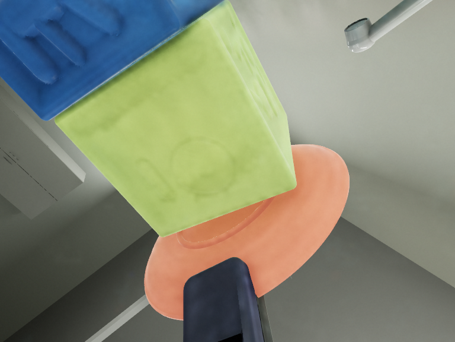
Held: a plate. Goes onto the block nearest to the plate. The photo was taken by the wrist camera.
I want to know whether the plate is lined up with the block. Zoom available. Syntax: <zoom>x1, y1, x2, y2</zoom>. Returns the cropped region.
<zoom>100, 0, 380, 280</zoom>
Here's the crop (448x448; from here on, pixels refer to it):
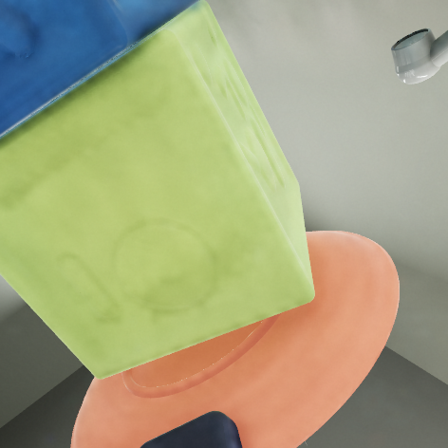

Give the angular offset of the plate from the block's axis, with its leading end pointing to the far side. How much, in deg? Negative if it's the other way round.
7

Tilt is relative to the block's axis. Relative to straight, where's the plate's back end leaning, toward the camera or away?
It's leaning toward the camera.

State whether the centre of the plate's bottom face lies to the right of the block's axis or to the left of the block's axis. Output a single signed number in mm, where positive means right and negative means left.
-8.0
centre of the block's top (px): (209, 275)
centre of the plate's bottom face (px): (200, 316)
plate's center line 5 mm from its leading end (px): (210, 330)
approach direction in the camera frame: [-0.50, -0.74, -0.44]
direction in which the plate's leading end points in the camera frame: [-0.54, -0.77, -0.34]
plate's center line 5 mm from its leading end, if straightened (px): (210, 329)
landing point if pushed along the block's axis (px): (181, 290)
